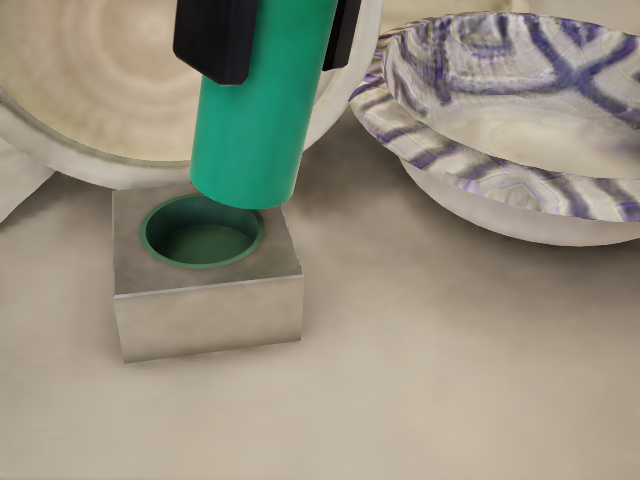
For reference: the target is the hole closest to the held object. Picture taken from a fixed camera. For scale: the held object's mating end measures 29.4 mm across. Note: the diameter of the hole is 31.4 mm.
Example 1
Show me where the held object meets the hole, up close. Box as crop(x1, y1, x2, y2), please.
crop(40, 0, 410, 370)
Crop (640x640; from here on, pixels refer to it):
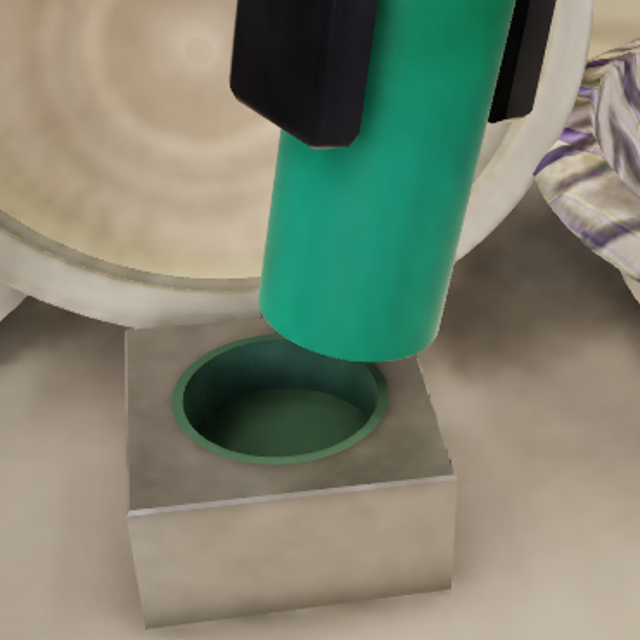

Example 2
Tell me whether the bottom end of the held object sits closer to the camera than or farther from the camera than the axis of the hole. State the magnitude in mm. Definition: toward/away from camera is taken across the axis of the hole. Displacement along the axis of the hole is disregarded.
5.8 mm farther

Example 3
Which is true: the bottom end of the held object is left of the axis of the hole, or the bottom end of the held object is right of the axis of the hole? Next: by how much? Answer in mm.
11.4 mm right

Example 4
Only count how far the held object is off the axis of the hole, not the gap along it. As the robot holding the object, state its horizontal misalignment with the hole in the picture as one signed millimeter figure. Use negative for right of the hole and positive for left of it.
-11.4 mm

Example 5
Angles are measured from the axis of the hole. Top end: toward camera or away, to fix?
toward

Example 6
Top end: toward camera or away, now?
away

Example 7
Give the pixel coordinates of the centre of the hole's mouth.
[281, 394]

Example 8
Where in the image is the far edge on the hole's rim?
[281, 339]

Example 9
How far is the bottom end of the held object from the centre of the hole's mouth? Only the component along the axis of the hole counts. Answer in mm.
11.8 mm

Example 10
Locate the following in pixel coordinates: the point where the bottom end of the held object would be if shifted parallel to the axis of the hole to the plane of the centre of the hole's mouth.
[350, 371]

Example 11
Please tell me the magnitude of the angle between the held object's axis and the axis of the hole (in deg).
10
